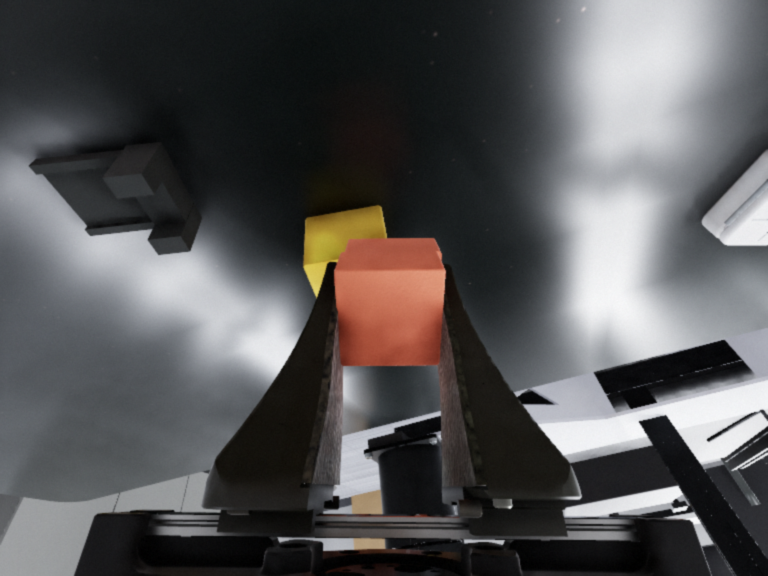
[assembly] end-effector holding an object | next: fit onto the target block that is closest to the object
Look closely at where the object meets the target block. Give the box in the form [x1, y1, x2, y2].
[210, 170, 490, 450]
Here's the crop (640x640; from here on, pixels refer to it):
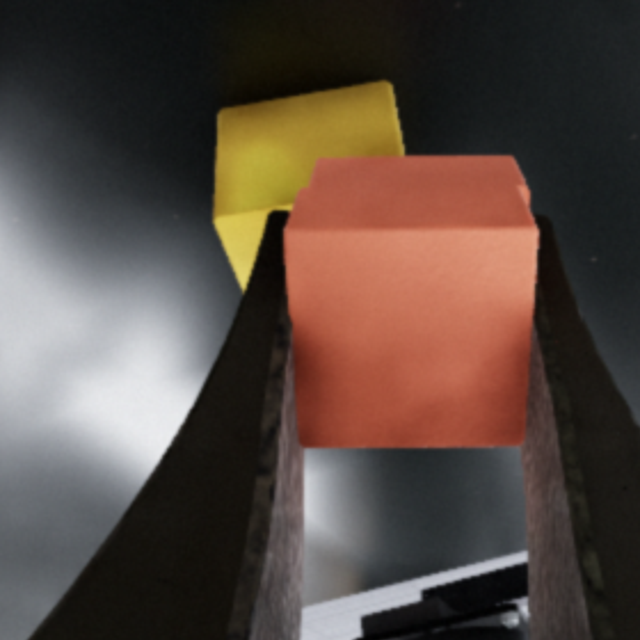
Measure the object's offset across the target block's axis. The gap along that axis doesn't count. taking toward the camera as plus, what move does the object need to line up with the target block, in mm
-10.4 mm
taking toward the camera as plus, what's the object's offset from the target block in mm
+10.4 mm
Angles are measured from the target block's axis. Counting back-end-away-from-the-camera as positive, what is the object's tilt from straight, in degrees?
-25 degrees
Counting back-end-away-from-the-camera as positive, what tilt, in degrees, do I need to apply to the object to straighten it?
25 degrees
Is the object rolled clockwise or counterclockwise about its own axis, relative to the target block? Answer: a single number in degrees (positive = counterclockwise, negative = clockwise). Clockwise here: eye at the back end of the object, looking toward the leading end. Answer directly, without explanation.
-8
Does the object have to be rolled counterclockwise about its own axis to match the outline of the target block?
Yes
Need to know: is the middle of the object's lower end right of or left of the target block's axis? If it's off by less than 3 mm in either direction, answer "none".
Right
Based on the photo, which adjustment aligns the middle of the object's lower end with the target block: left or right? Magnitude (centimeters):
Left, 1.59 cm
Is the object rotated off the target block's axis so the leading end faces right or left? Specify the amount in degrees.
Right, 5 deg
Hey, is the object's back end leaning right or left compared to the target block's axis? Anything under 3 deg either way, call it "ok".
Left
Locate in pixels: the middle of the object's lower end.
(415, 252)
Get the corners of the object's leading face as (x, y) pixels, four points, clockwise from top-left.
(315, 155), (515, 153), (505, 338), (325, 340)
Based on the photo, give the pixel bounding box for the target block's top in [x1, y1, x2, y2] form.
[209, 182, 429, 333]
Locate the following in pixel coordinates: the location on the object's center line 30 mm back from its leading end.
(419, 336)
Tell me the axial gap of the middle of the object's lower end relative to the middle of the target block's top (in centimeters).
0.91 cm
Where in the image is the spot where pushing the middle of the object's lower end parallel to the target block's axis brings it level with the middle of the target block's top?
(408, 215)
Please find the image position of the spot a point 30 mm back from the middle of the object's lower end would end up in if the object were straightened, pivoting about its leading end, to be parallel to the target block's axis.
(441, 398)
